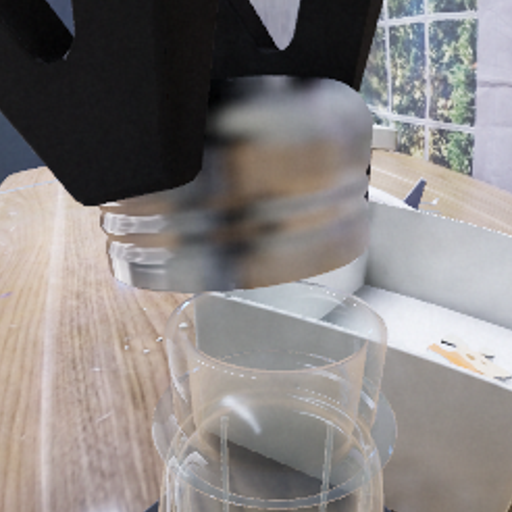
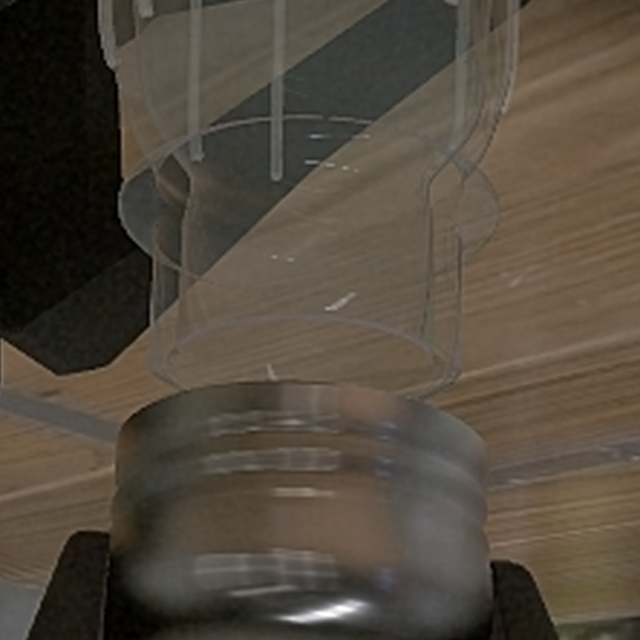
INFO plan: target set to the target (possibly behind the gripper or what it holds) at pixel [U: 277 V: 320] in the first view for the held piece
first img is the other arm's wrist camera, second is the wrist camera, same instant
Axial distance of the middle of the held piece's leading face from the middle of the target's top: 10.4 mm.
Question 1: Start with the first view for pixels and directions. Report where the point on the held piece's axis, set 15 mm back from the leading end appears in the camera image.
[225, 129]

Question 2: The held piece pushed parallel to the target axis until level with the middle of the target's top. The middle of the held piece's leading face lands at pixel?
[240, 313]

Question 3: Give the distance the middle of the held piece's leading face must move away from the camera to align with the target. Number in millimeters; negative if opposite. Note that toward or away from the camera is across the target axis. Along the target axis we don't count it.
-2.3

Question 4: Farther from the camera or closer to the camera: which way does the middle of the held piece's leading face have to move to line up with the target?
closer

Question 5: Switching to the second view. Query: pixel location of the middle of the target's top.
[304, 368]

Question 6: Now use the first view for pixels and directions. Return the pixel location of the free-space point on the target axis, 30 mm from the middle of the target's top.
[280, 92]

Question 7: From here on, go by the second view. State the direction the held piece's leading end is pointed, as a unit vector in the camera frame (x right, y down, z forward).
[0.06, -0.92, 0.39]

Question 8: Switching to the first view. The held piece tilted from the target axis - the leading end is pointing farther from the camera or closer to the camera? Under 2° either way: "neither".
neither

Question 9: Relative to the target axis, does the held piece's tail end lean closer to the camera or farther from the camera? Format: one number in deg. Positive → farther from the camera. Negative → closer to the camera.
+1

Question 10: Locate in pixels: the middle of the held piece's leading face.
[238, 242]

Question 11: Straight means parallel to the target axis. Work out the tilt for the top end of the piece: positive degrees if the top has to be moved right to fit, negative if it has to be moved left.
+5°

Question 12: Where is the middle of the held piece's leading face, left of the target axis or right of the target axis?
left

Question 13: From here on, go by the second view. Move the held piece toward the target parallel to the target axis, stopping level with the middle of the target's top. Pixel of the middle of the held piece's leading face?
[305, 348]

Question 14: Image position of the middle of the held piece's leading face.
[302, 455]

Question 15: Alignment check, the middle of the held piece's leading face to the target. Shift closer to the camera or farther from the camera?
farther

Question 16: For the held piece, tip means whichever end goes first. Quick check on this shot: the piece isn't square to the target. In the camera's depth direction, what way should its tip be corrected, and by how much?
Toward the camera, 5°

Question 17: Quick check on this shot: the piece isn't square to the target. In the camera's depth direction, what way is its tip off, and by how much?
Away from the camera, 5°
